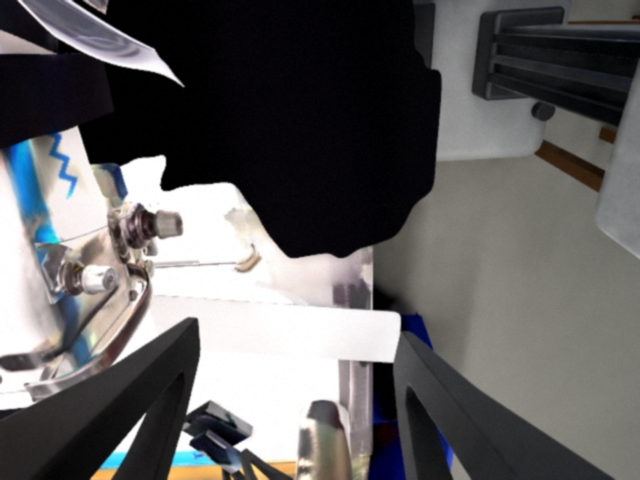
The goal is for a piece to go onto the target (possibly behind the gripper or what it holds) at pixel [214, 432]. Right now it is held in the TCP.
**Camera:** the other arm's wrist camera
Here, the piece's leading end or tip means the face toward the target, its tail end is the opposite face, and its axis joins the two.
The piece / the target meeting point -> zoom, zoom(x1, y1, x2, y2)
zoom(130, 290, 320, 480)
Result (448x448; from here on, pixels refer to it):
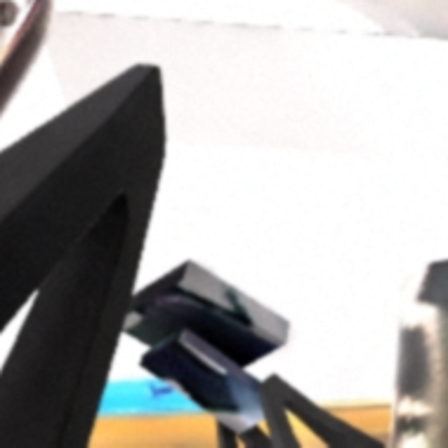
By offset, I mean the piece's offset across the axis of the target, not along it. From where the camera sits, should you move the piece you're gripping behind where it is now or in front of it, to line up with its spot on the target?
In front
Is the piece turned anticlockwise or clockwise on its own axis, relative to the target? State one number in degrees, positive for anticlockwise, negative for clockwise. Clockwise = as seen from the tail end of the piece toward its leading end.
1.4
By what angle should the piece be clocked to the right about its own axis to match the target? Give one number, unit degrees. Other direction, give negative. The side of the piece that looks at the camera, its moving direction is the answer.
1.4
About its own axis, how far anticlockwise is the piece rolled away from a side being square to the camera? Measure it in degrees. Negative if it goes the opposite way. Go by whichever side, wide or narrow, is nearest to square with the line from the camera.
-27.9
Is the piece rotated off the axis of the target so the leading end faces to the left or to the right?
Right
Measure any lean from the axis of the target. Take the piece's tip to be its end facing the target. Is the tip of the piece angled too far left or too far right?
Too far right
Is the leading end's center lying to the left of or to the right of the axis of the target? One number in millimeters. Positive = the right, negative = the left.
13.2
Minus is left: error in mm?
13.2 mm
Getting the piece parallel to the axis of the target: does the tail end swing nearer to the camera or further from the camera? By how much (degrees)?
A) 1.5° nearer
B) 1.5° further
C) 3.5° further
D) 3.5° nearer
C
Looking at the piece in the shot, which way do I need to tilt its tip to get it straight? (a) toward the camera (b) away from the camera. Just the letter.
a
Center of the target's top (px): (199, 335)
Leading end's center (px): (214, 375)
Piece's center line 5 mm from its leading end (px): (211, 383)
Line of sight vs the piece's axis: 54.1°
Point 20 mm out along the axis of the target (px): (190, 369)
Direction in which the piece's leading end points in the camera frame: [0.06, -0.41, 0.91]
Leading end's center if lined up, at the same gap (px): (192, 363)
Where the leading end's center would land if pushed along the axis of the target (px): (220, 347)
